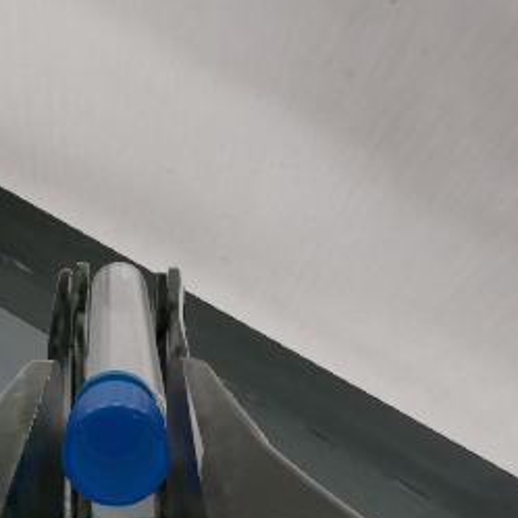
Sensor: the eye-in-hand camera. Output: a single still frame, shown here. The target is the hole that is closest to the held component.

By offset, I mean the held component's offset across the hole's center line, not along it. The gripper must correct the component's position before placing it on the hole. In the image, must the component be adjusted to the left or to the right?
To the right

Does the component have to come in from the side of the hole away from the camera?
No

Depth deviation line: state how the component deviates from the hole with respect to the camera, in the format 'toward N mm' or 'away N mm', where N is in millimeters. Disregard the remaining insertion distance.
toward 6.5 mm

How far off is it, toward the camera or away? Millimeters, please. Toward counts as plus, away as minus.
+6.5 mm
